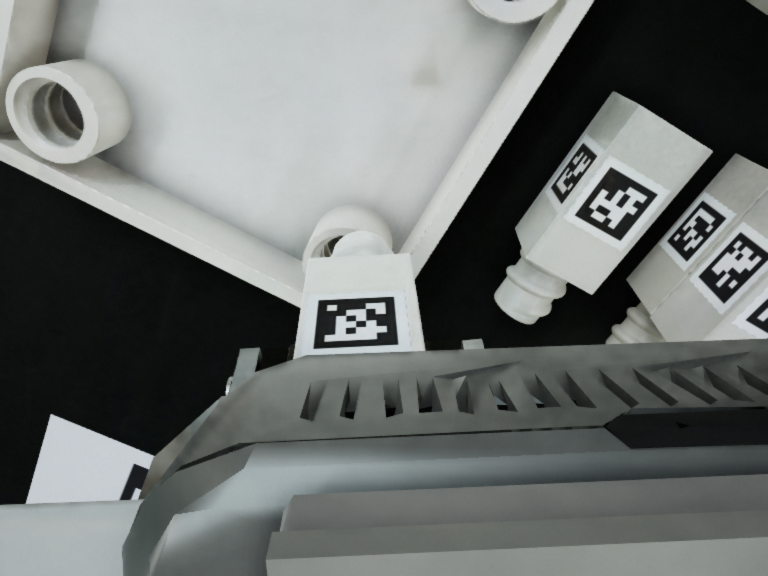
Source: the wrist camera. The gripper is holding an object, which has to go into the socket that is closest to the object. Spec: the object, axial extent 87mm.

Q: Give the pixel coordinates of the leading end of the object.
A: (361, 255)
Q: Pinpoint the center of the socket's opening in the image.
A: (342, 265)
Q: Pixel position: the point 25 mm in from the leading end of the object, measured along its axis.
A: (362, 296)
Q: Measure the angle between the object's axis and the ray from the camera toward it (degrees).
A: 30
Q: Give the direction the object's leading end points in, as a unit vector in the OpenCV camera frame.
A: [-0.04, -0.55, 0.83]
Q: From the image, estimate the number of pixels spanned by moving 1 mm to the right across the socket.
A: 2.7
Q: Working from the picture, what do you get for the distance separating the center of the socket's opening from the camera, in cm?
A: 21.0 cm
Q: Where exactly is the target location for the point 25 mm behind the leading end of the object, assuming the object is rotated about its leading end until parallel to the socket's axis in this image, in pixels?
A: (352, 288)
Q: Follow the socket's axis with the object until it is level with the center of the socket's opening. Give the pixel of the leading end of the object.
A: (365, 241)
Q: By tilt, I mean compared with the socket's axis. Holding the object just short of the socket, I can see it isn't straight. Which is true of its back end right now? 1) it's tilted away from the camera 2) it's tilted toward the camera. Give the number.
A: 1
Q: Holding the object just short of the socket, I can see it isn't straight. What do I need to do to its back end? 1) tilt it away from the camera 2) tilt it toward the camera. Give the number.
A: 2
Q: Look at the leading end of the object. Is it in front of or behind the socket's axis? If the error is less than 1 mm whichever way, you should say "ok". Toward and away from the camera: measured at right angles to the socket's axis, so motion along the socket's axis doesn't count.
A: In front
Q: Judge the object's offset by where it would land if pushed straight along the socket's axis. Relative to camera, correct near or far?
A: Far
